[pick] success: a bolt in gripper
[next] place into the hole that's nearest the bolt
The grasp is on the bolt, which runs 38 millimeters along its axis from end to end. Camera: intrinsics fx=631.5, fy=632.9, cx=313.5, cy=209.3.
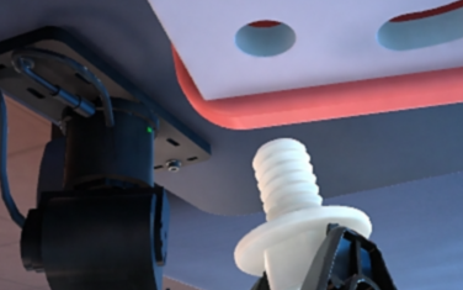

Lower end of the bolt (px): (278, 149)
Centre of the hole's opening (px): (265, 39)
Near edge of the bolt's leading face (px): (277, 136)
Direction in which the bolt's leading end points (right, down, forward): [-0.25, -0.88, 0.41]
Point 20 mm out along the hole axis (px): (270, 109)
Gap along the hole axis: 26.7 mm
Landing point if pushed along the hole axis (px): (271, 59)
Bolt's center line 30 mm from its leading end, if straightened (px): (287, 265)

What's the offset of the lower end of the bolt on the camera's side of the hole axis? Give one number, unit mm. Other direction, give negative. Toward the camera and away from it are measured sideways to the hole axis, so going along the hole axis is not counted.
-8.8

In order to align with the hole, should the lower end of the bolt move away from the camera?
No

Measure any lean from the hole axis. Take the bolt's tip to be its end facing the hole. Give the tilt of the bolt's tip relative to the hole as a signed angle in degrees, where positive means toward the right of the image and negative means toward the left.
-9°

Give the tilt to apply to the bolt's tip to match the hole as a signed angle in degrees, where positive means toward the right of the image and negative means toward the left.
+9°

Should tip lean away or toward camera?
toward

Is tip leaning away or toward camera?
away
